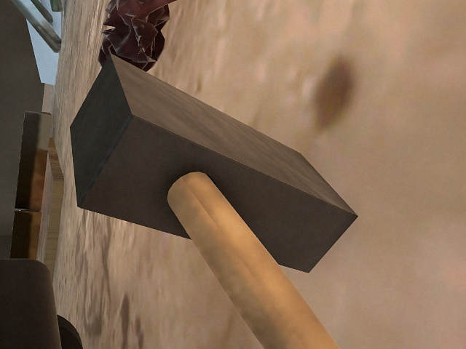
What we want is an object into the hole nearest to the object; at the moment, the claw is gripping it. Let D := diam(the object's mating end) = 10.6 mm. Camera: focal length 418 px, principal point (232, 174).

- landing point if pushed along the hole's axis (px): (186, 185)
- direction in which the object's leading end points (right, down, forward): [-0.51, -0.59, 0.63]
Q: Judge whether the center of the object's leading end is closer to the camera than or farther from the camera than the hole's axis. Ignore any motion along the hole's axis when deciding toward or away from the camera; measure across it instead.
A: closer
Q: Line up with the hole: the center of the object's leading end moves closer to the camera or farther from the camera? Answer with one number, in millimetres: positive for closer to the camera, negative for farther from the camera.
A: -3.2
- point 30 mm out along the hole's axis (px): (238, 292)
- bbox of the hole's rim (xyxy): [168, 173, 217, 214]
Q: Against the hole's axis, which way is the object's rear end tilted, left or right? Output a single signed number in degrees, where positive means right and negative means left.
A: 8
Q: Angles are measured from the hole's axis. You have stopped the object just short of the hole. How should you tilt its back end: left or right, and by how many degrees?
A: Left, 8°
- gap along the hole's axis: 2.4 mm
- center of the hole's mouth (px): (193, 194)
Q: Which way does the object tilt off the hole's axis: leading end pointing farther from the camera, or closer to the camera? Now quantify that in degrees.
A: 9 degrees closer
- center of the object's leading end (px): (189, 191)
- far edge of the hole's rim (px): (201, 211)
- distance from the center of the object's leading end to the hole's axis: 3.3 mm
